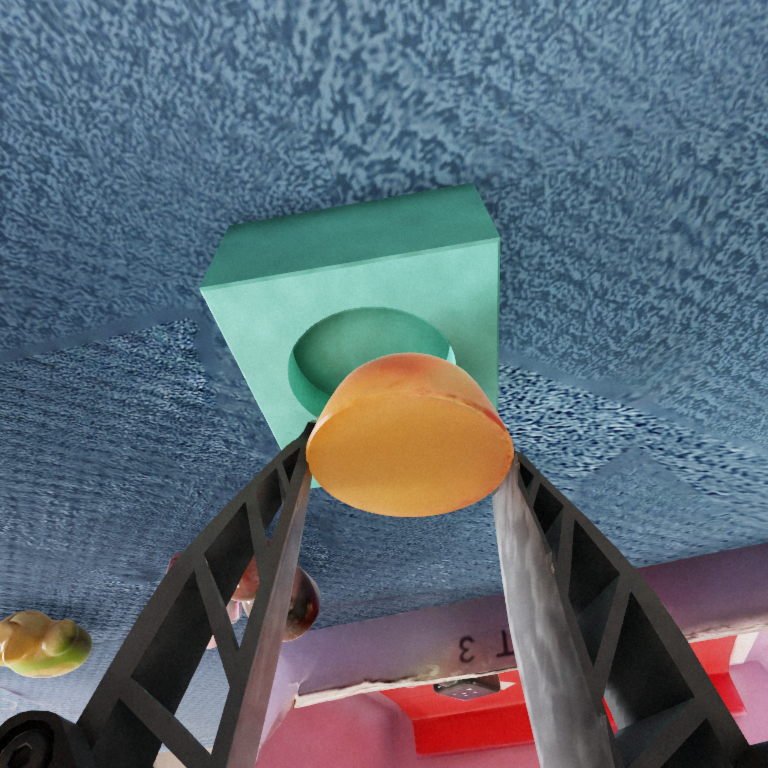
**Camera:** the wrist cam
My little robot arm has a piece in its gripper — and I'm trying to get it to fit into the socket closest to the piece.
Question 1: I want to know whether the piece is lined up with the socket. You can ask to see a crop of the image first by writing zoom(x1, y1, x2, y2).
zoom(230, 90, 680, 540)
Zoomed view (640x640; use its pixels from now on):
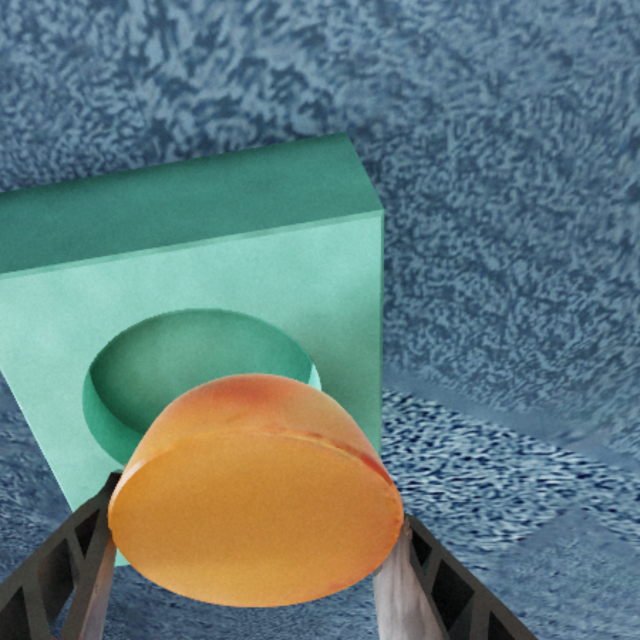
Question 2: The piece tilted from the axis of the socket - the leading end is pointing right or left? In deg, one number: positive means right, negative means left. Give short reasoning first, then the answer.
Leading end at (252, 445)
10 mm back along its center line: (253, 495)
If it were straight, that would be at (258, 495)
The difference has a component of 4.4 px left
At about 6.97 px/mm, that's 4.4 / 6.97 = 0.6 mm
Its rear end leans asin(0.6 / 10) = 3° that way, so its leading end points right
=> 3
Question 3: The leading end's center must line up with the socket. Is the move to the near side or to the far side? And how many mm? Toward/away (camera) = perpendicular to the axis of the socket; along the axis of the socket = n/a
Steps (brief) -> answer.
Leading end at (252, 445), socket at (202, 408)
Gap along the axis ≈ 7.4 mm
Pushed straight in, it lands at (249, 412)
Its miss has a component of 7.1 px to the far side
Scale that way ≈ 4.53 px/mm
Offset = 7.1 / 4.53 = 1.6 mm
=> 1.6 mm to the near side
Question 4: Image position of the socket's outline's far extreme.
(210, 486)
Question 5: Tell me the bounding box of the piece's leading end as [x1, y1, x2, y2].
[152, 367, 354, 507]
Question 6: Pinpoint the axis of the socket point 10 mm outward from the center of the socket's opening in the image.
(203, 453)
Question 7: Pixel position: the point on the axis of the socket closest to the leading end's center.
(203, 441)
